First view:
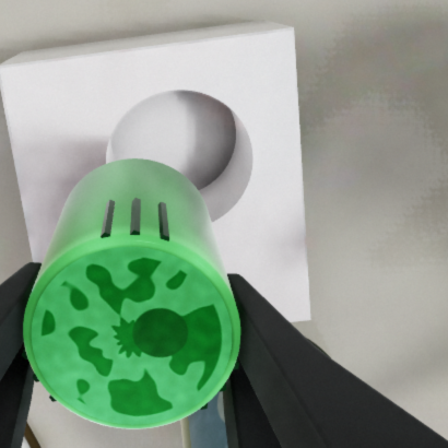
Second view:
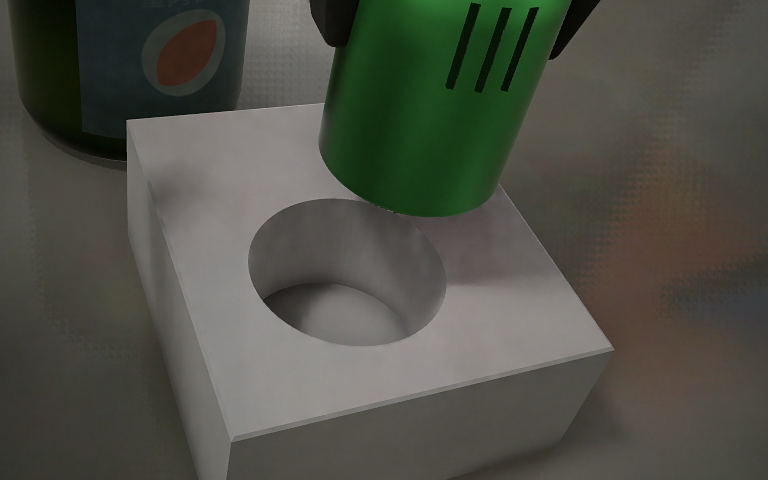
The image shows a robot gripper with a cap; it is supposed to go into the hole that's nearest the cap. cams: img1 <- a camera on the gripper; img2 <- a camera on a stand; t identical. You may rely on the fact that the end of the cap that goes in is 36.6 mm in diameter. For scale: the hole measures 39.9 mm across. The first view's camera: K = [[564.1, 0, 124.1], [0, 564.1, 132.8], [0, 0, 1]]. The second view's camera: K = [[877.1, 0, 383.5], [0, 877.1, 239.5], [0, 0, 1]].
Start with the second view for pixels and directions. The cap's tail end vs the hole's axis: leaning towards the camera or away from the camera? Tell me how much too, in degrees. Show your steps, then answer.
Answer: If it were straight, the cap would be seen about 53° from end-on
It's seen about 52° from end-on
Its tail end leans 53 - 52 = 1° towards the camera, so its leading end points away from the camera
Final answer: towards, 1°

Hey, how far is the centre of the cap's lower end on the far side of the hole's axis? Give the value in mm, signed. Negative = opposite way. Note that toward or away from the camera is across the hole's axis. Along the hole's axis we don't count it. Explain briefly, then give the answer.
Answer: The second view: leading end at (409, 153), hole at (349, 266)
The first view: leading end at (135, 229), hole at (179, 162)
Let g be the gap along the axis, d the offset away from the second view's camera, and s the offset to the right in the second view
s ≈ 6.0 mm
In the second view it looks 24.3 mm out along the axis: 0.7 g + 0.71 d - 0.02 s = 24.3
In the first view it looks -14.2 mm across the axis (right is positive): -0.63 d - 0.78 s = -14.2
Solving: g = 19.6 mm, d = 15.1 mm
Final answer: 15.1

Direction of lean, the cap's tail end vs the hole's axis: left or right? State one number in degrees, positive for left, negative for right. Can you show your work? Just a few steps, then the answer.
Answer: Leading end at (409, 153)
30 mm back along its center line: (448, 21)
If it were straight, that would be at (446, 20)
The difference has a component of 2.4 px right
At about 5.78 px/mm, that's 2.4 / 5.78 = 0.4 mm
Its tail end leans asin(0.4 / 30) = 1° that way, so its leading end points left
Final answer: -1

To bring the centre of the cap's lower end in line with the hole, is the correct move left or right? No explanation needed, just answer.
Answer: left
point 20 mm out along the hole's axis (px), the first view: (185, 187)
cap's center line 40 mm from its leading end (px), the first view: (131, 322)
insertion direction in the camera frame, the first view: [0.02, -0.25, 0.97]
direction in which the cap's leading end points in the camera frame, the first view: [0.03, -0.24, 0.97]
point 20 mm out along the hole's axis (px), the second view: (367, 192)
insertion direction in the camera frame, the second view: [-0.19, 0.70, 0.69]
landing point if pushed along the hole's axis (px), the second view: (390, 224)
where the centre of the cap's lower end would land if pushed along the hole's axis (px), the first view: (135, 200)
